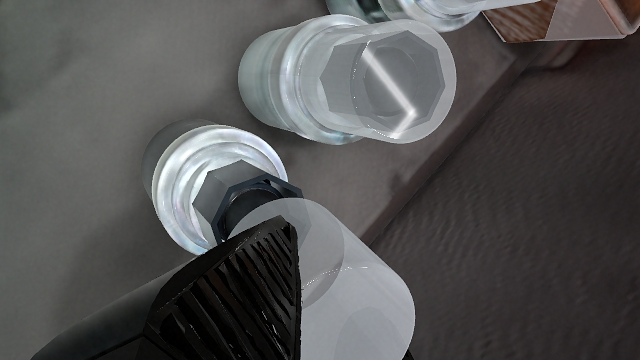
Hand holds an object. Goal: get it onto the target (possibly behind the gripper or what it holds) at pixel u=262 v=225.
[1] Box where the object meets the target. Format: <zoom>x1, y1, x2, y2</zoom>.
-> <zoom>120, 90, 390, 360</zoom>
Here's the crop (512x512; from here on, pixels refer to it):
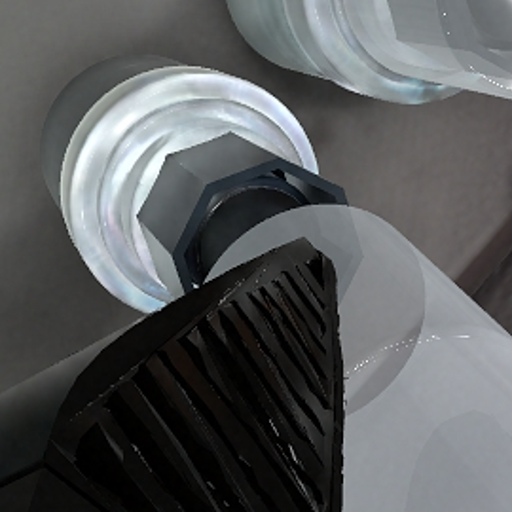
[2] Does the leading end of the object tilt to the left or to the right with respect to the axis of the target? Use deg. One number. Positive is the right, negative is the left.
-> 1
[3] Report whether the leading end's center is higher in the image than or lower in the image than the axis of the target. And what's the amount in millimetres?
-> lower, 7.3 mm
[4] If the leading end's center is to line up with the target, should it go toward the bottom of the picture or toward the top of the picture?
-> up
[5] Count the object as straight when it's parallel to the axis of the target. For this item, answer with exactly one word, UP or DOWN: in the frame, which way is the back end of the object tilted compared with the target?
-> DOWN
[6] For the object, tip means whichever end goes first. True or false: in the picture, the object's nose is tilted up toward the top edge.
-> True
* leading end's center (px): [313, 320]
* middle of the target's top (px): [270, 256]
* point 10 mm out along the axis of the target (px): [295, 275]
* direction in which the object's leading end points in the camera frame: [-0.37, -0.31, 0.88]
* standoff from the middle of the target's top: 6.2 mm
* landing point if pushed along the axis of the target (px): [297, 306]
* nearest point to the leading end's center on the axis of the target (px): [285, 267]
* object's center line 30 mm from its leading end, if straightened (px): [409, 406]
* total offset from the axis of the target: 8.1 mm
